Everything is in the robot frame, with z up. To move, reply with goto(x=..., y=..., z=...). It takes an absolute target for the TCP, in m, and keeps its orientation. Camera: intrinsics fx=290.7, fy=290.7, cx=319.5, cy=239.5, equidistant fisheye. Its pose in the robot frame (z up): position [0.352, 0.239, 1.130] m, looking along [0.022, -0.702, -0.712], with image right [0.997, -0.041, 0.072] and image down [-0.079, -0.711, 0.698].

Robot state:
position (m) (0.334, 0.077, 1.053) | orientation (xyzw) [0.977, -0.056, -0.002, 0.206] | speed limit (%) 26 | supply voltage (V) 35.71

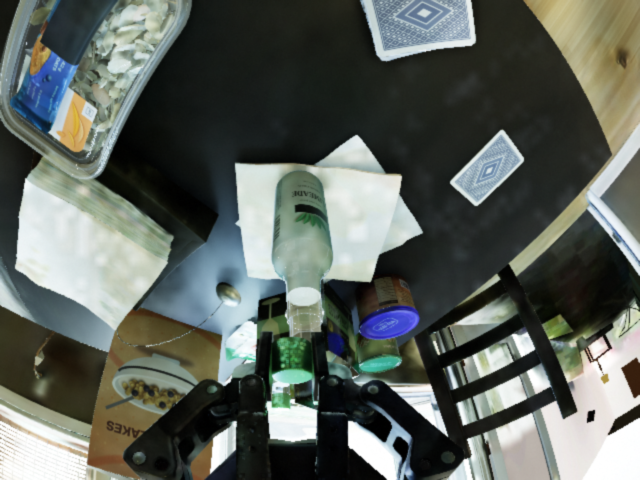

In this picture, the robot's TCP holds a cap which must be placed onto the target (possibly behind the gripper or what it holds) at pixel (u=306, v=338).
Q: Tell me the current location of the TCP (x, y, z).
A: (0.334, 0.077, 1.053)
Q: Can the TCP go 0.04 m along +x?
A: goto(x=0.374, y=0.077, z=1.053)
